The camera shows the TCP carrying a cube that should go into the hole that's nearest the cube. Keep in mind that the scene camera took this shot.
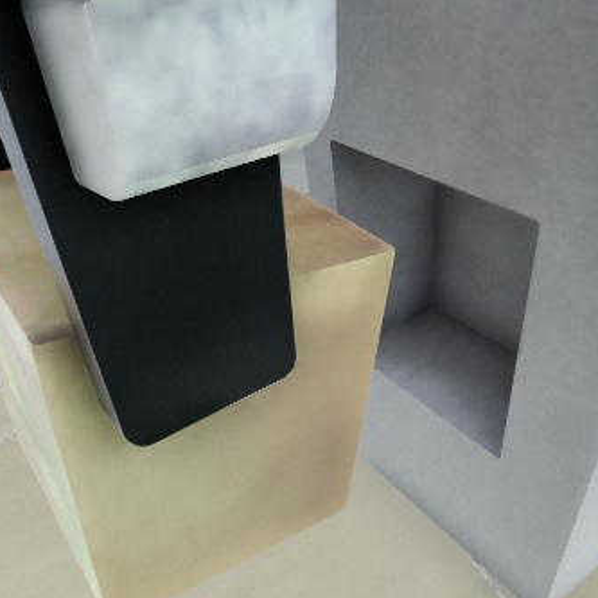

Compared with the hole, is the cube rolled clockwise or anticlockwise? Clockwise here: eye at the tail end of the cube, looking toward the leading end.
clockwise
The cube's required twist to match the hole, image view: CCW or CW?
CCW
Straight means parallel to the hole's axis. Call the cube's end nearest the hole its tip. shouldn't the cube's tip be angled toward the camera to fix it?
yes
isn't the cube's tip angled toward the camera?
no
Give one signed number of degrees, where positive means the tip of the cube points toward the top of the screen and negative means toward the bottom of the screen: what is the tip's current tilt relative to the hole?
-9
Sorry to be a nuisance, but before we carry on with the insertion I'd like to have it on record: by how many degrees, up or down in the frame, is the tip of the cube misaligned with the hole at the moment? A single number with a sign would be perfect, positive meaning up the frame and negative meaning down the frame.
-9°
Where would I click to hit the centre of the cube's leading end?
x=285, y=330
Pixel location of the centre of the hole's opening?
x=418, y=305
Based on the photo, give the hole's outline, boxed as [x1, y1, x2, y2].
[329, 138, 540, 459]
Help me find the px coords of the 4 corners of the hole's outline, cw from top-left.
x=329, y=138, x=540, y=221, x=499, y=459, x=351, y=350
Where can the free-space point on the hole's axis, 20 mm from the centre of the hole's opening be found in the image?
x=339, y=351
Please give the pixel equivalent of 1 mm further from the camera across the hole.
2.9
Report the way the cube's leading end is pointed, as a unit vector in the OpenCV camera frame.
[0.82, -0.34, 0.46]
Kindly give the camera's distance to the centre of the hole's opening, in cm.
12.1 cm
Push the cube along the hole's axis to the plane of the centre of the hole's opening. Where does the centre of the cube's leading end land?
x=399, y=267
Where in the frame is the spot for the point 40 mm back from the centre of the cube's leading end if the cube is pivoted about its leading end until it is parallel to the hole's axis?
x=83, y=442
